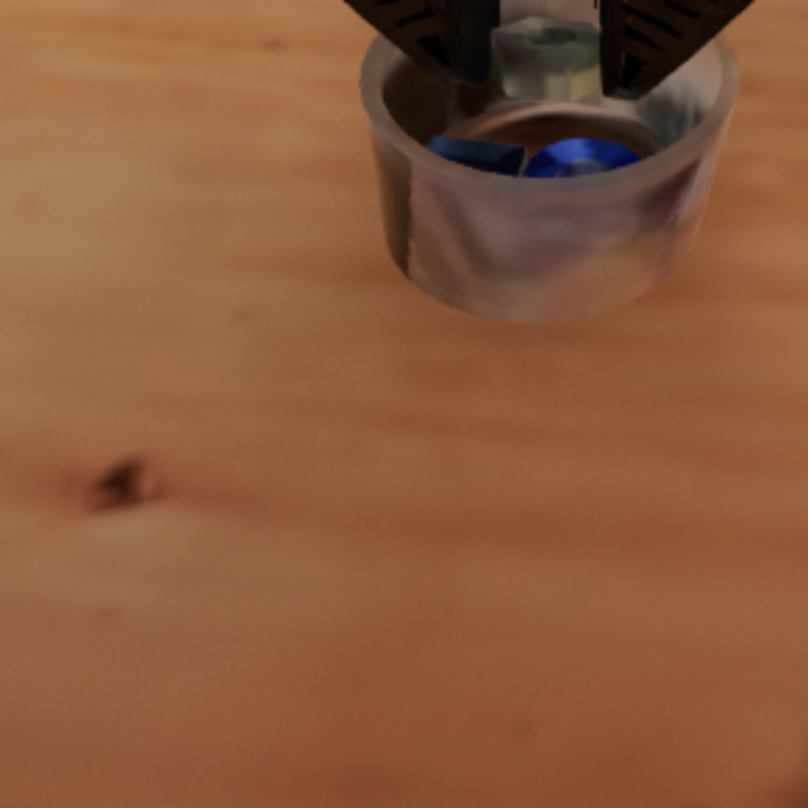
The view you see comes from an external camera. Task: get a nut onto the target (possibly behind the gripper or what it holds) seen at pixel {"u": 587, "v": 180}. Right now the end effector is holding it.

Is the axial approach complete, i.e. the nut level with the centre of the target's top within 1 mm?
No
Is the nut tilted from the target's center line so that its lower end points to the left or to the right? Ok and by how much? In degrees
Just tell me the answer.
Left, 1 degree
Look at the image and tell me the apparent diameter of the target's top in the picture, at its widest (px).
131 px
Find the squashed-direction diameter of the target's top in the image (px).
88 px
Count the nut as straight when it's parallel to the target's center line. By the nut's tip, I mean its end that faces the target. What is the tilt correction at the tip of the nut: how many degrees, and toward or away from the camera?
16° away from the camera
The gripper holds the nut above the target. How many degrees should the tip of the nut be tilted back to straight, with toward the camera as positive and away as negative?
-16°
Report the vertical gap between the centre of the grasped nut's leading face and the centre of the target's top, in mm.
18.9 mm
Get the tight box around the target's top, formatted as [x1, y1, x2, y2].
[521, 137, 652, 225]
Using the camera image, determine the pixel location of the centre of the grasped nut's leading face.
x=549, y=80
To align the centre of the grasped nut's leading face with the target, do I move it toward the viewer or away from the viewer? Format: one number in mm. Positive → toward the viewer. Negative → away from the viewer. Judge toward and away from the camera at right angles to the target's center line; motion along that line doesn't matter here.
-4.7
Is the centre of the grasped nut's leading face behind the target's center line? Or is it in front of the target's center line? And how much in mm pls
In front, 4.7 mm
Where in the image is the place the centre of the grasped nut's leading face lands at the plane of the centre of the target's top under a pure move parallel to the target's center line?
x=550, y=206
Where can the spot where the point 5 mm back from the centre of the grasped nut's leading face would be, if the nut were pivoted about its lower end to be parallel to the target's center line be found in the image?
x=549, y=42
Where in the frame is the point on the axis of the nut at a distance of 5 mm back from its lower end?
x=550, y=36
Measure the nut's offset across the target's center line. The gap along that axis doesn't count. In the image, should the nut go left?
No
